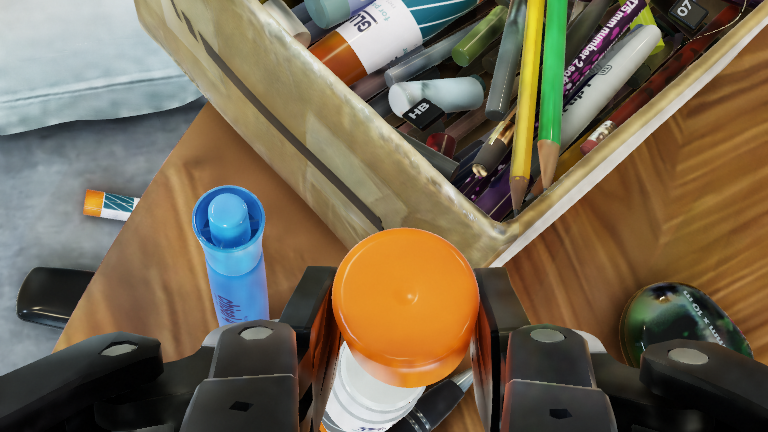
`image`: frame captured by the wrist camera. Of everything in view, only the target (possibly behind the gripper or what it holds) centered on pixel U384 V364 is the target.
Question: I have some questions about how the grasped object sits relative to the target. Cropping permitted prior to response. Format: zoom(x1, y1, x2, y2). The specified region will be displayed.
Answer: zoom(290, 232, 490, 432)
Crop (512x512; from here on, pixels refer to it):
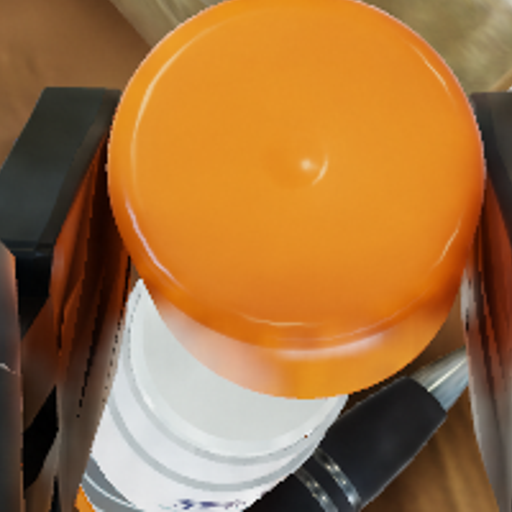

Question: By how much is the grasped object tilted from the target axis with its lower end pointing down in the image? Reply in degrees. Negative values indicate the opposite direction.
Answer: -1.4

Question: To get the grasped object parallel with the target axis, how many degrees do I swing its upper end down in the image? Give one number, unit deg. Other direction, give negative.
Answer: -1.4

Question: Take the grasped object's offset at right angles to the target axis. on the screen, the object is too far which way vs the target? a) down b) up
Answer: b

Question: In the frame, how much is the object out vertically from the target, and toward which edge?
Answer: 2.3 mm, toward the top edge

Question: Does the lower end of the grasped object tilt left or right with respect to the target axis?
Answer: right

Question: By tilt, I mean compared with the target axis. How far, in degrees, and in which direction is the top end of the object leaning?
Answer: 10.0° to the left

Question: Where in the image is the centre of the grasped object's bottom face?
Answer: (301, 236)

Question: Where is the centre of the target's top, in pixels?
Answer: (242, 339)

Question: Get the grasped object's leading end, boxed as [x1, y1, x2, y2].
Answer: [139, 84, 464, 399]

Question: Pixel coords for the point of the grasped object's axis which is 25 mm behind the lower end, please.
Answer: (303, 159)

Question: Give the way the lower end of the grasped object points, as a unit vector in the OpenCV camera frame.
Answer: [0.03, 0.37, 0.93]

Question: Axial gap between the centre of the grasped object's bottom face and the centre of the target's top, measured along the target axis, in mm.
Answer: Hard to tell when looking along the axis: probably 28 to 48 mm. A look from the side would settle it.

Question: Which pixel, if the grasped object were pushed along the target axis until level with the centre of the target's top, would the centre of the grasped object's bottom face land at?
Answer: (242, 317)

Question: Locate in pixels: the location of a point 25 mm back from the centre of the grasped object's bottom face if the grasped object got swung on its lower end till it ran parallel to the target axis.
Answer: (363, 151)
